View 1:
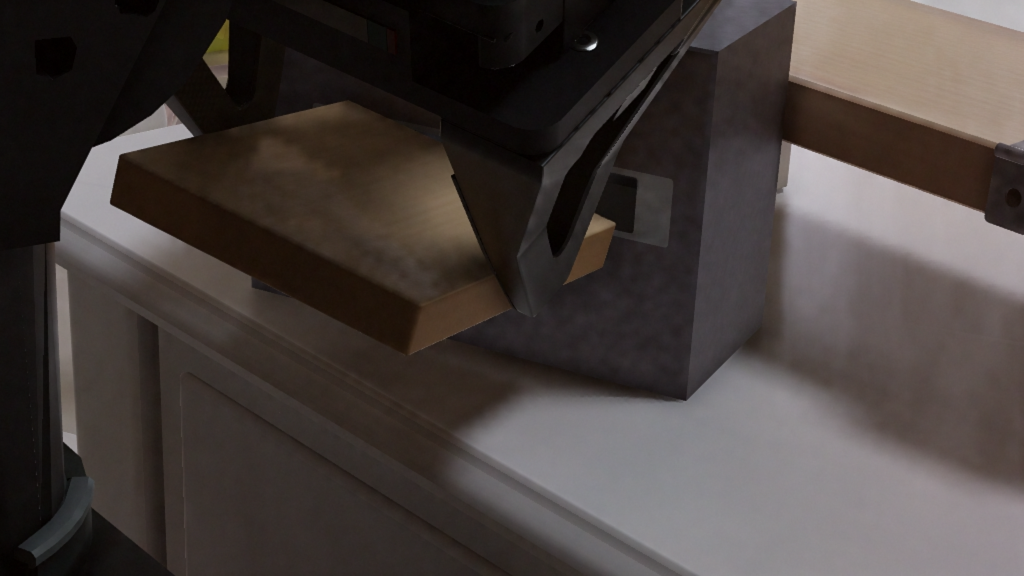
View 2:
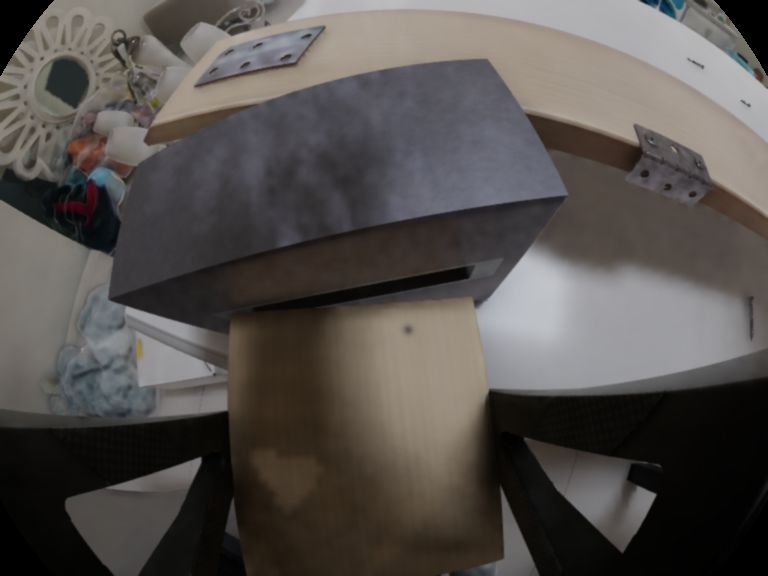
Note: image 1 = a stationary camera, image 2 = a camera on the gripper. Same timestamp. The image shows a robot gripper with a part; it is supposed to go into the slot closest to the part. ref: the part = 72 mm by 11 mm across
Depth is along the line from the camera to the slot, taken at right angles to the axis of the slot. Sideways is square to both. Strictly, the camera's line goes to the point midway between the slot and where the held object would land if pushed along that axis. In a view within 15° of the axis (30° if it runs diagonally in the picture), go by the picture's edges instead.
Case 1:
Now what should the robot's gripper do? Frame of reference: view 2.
Swing the part's rear end 4.1 deg right and 6.1 deg away from the camera, pivoting on its leading end. Turn it 10.6 deg counterclockwise, as seen from its rear end. Move the part 0.0008 m toward the camera. Then push it straight in.
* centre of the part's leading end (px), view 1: (472, 181)
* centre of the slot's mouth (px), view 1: (484, 172)
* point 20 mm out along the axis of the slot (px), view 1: (441, 199)
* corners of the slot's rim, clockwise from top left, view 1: (343, 114), (637, 178), (633, 234), (342, 167)
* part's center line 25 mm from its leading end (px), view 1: (412, 201)
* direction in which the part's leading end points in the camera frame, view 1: [0.49, -0.21, 0.85]
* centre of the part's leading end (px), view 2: (350, 311)
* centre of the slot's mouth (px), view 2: (350, 295)
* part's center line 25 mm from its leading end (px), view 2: (356, 396)
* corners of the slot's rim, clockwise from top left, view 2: (233, 311), (475, 264), (469, 278), (253, 318)
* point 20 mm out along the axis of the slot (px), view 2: (359, 362)
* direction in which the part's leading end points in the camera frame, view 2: [-0.09, -0.91, 0.40]
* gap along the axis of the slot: 0.0047 m
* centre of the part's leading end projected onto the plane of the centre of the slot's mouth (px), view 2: (348, 296)
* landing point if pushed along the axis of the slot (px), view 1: (482, 175)
